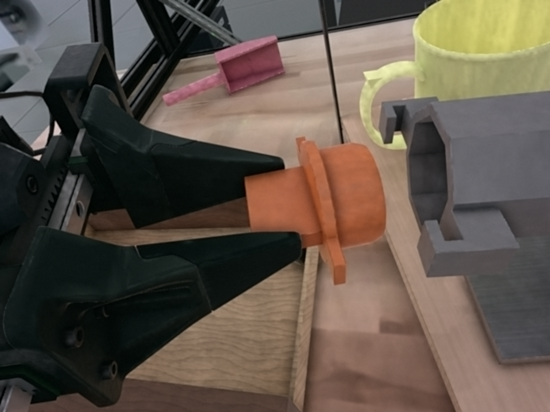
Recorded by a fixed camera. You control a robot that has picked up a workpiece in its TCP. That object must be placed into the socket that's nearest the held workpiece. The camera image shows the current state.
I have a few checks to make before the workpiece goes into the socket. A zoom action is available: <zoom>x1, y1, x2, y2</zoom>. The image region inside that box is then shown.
<zoom>170, 30, 490, 350</zoom>
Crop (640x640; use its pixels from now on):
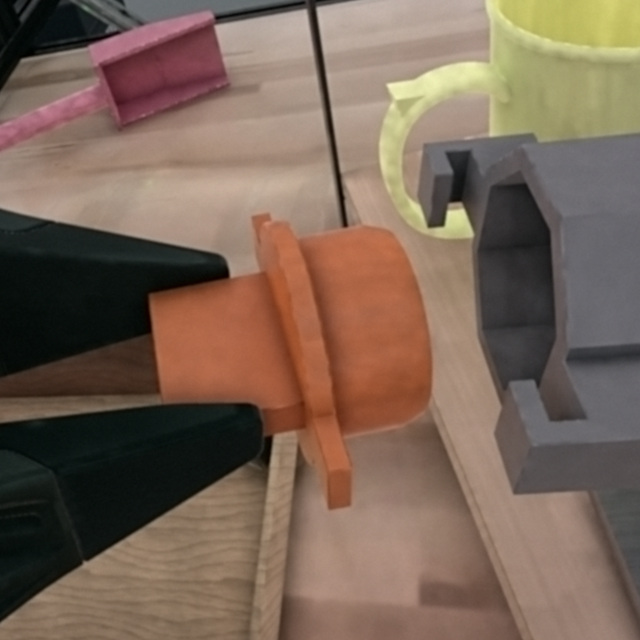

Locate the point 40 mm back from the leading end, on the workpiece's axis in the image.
(190, 363)

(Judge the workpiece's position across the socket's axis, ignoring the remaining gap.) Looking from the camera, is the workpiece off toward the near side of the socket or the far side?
Far side

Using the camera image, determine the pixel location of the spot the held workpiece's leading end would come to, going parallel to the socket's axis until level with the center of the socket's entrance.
(510, 313)

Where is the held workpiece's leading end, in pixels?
(399, 322)

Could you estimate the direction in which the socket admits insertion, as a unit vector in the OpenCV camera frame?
[0.99, -0.08, -0.08]

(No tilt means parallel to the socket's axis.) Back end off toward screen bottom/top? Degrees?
Toward screen bottom, 7°

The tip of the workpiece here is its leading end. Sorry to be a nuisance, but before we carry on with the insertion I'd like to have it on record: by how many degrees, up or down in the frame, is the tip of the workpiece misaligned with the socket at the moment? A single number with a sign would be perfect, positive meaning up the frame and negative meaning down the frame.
+7°

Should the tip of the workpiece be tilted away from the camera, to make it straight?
No

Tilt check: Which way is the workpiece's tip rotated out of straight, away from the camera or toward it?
The tip is rotated 5° away from the camera.

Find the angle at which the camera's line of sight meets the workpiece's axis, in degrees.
75°

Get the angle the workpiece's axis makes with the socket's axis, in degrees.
8°

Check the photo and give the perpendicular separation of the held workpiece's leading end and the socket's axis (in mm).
5 mm
